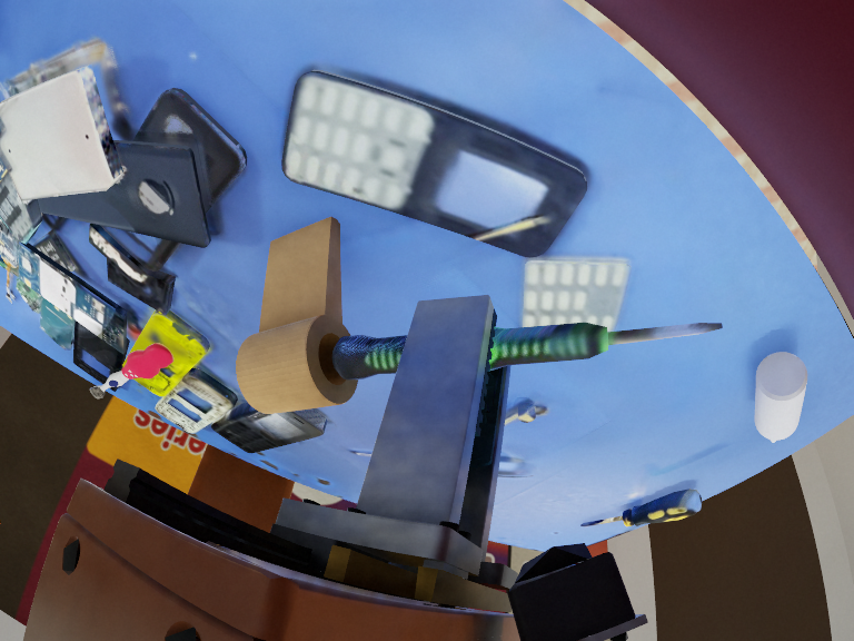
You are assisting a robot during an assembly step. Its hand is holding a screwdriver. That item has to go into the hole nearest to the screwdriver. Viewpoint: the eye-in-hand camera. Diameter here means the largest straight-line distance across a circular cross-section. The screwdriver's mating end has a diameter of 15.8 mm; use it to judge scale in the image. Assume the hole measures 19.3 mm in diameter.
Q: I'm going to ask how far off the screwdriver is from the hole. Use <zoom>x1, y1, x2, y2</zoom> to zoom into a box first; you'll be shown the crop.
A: <zoom>280, 300, 400, 420</zoom>
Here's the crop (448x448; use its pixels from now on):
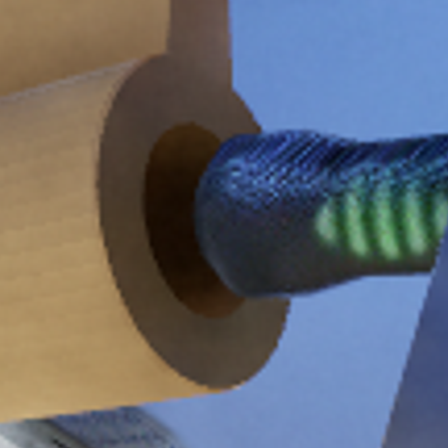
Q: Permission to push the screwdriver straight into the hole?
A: Not yet. Tilt the screwdriver's rear end 7° up in the image, pivoting on its leading end. Then slide it straight in.
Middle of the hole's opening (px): (203, 220)
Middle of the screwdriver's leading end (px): (224, 217)
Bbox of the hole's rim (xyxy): [142, 123, 258, 318]
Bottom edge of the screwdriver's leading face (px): (232, 287)
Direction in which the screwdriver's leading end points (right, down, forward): [-0.93, 0.09, 0.36]
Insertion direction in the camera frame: [-0.91, 0.21, 0.36]
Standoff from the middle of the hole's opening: 2.2 mm
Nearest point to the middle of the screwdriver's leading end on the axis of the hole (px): (221, 216)
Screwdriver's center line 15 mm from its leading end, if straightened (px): (355, 190)
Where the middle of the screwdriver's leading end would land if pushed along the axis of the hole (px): (206, 221)
